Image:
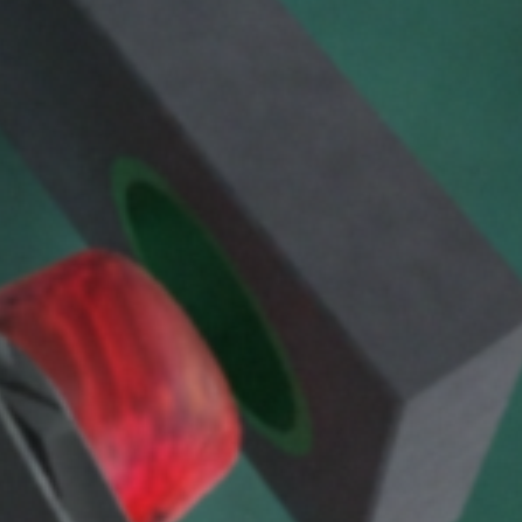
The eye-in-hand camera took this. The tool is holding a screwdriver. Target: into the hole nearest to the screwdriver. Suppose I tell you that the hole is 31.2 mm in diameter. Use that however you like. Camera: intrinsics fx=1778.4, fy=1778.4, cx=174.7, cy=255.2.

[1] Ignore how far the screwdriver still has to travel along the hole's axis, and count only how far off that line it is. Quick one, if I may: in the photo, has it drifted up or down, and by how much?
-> Down, 1.6 mm

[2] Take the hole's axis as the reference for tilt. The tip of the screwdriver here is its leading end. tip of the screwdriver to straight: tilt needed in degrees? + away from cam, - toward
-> -5°

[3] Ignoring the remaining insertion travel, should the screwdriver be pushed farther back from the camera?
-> Yes.

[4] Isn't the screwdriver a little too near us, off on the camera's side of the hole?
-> Yes
